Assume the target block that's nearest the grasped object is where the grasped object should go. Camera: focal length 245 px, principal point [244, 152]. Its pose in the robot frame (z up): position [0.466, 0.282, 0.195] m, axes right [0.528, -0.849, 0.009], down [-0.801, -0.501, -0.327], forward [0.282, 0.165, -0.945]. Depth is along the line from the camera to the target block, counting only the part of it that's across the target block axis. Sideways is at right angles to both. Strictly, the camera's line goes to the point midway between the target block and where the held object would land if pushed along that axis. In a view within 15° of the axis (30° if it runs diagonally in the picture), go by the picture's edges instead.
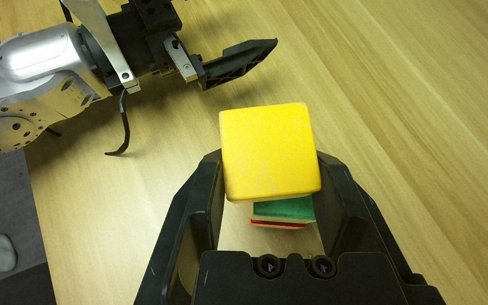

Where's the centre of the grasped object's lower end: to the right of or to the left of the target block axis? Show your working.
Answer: Lower end at [264, 165], target block at [289, 182]
Gap along the axis ≈ 2.8 mm
Pushed straight on, it lands at [263, 167]
Its miss has a component of 29.4 px to the left
Scale that way ≈ 1.72 px/mm
Offset = 29.4 / 1.72 = 17.1 mm
=> left
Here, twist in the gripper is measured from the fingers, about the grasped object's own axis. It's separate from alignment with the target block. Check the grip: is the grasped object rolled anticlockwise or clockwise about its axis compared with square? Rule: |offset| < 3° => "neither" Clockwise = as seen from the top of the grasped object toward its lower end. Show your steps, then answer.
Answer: Across its lower end, its midline runs from [230, 169] to [298, 162]
Square in the fingers, that would run from [230, 165] to [299, 166]
So it's rolled about 8° anticlockwise
=> anticlockwise
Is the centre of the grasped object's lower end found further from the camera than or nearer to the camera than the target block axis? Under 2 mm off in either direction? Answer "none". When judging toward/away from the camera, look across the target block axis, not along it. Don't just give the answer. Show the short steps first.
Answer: Lower end at [264, 165], target block at [289, 182]
Gap along the axis ≈ 2.8 mm
Pushed straight on, it lands at [263, 167]
Its miss has a component of 0.6 px further from the camera
Scale that way ≈ 1.63 px/mm
Offset = 0.6 / 1.63 = 0.4 mm
=> none
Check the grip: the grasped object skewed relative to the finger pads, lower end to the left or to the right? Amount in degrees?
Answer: 0°
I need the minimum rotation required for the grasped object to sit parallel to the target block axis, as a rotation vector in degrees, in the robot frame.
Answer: [-1, 6, 0]
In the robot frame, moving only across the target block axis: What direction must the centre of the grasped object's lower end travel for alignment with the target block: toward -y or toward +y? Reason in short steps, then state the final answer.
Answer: Move to the right ≈ 17.1 mm, along [0.02, -1.00, 0.00]
Move further from the camera ≈ -0.4 mm, along [1.00, 0.02, 0.00]
y: 17.1 × -1.0 + -0.4 × 0.02 = -17.1 mm
=> -y
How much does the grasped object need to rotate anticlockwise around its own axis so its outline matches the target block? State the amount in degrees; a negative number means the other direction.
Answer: -10
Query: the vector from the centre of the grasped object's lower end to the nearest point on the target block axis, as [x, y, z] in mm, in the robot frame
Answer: [0.0, -17.1, 0.0]
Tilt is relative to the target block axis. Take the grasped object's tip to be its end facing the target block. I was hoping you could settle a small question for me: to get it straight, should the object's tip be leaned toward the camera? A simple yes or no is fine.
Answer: Yes
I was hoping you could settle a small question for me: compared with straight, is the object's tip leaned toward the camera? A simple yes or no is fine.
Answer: No
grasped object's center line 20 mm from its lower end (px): [266, 158]
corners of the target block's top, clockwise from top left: [256, 147], [322, 151], [325, 220], [252, 215]
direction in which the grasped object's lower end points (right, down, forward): [0.04, 0.24, 0.97]
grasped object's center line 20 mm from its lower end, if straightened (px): [267, 155]
